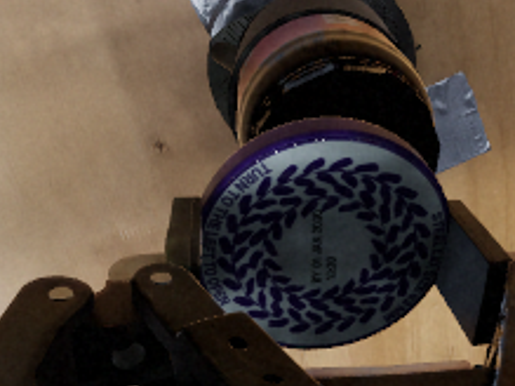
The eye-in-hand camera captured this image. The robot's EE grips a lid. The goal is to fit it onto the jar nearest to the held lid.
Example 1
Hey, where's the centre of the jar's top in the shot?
[348, 162]

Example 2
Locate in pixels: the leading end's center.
[319, 232]

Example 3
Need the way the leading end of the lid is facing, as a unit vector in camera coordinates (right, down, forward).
[-0.01, -0.45, 0.89]

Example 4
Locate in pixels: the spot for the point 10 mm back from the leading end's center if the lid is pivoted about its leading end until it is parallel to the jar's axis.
[323, 251]

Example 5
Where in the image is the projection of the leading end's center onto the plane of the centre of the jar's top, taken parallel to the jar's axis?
[308, 177]

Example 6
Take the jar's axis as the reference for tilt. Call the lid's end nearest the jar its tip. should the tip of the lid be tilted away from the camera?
yes

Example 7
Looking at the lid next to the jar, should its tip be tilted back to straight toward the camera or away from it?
Its tip should be tilted back away from the camera.

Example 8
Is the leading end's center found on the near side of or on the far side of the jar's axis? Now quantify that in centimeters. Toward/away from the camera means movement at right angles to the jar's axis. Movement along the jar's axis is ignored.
far side, 0.13 cm

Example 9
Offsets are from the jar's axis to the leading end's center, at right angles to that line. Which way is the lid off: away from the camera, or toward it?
away
